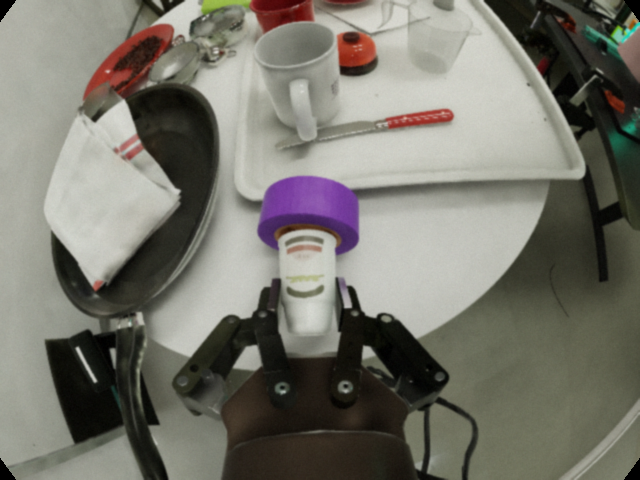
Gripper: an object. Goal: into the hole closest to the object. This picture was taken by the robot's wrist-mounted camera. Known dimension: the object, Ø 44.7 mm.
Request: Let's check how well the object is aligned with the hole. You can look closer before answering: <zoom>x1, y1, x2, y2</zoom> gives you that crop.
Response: <zoom>220, 190, 420, 390</zoom>
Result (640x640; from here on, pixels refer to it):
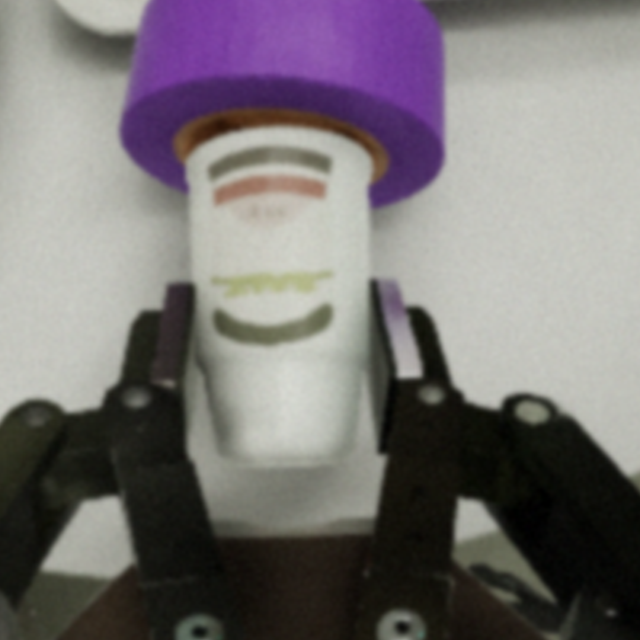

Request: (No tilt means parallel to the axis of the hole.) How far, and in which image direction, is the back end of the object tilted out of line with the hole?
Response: 6° to the right

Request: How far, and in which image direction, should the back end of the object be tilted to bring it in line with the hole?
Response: 6° to the left

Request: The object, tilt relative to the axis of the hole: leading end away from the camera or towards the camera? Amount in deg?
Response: 0°

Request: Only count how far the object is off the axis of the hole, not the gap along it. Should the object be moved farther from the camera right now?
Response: Yes
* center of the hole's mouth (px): (280, 158)
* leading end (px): (278, 165)
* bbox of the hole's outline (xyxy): [183, 113, 378, 195]
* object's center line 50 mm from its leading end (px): (283, 372)
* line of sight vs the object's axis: 67°
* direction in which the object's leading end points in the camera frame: [-0.04, -0.92, 0.40]
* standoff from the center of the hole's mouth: 4.1 mm
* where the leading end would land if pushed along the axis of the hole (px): (280, 149)
